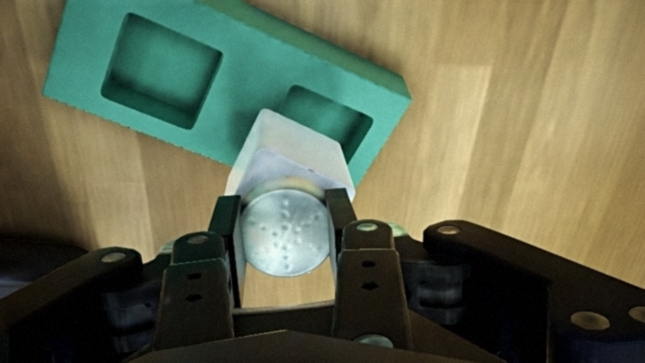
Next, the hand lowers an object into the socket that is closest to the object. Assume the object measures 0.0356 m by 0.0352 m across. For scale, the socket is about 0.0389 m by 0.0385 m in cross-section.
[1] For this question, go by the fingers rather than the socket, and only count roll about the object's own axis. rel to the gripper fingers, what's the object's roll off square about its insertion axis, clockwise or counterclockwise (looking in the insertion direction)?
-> clockwise

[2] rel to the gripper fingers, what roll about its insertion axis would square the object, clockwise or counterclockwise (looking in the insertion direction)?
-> counterclockwise

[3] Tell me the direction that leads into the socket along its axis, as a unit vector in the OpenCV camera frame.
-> [-0.06, -0.56, 0.82]

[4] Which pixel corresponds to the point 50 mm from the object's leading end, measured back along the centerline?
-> (285, 213)

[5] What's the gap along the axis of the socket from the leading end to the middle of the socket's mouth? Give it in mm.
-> 15 mm

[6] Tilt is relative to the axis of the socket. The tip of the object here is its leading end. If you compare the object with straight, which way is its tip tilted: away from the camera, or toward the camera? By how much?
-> Away from the camera, 13 degrees

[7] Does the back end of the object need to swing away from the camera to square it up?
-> Yes

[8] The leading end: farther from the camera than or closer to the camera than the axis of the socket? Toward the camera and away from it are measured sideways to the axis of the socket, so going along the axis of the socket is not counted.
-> Farther

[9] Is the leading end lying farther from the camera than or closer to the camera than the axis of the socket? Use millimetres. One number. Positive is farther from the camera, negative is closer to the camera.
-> 2

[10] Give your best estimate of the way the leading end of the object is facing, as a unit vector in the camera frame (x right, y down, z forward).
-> [-0.07, -0.37, 0.93]

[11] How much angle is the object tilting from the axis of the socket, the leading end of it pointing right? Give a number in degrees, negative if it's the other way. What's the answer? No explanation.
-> -1

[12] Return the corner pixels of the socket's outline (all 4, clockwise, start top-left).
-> (292, 82), (376, 118), (334, 187), (254, 156)

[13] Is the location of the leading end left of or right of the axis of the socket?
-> Left

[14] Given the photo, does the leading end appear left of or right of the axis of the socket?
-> Left

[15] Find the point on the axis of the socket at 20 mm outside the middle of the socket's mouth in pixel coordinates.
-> (316, 163)

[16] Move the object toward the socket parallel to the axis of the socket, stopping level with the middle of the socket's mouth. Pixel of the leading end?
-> (283, 143)

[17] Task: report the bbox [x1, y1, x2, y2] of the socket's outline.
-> [254, 82, 376, 187]

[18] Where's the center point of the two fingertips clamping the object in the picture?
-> (285, 222)
